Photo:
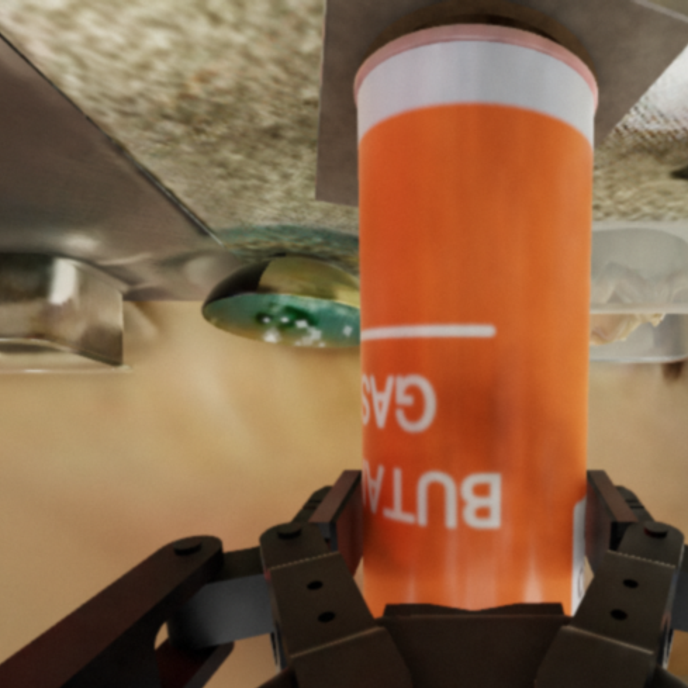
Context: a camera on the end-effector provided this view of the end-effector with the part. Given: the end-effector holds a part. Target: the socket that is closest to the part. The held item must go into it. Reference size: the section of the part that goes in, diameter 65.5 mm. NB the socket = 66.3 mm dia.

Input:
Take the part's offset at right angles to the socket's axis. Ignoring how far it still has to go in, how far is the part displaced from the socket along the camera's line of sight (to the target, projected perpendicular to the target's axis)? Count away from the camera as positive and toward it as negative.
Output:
-17.9 mm
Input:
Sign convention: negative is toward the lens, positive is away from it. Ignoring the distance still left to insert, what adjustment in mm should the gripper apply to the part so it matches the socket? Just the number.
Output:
17.9
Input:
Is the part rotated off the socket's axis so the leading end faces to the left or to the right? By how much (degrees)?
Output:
right, 1°
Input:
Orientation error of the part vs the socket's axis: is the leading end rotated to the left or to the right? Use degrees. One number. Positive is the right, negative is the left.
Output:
1
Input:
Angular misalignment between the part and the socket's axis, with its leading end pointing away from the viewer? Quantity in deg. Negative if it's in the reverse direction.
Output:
-12
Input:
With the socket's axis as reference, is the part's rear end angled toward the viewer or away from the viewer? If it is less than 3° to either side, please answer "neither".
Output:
away
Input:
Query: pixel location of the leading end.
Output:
(476, 102)
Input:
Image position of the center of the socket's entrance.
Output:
(477, 109)
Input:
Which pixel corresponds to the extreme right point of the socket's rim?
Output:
(582, 109)
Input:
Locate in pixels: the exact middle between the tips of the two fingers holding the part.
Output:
(474, 500)
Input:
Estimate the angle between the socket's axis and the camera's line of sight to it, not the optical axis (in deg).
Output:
51°
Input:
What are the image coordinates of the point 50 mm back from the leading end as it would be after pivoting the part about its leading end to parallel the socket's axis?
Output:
(478, 274)
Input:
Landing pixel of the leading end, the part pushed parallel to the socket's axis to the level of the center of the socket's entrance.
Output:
(476, 63)
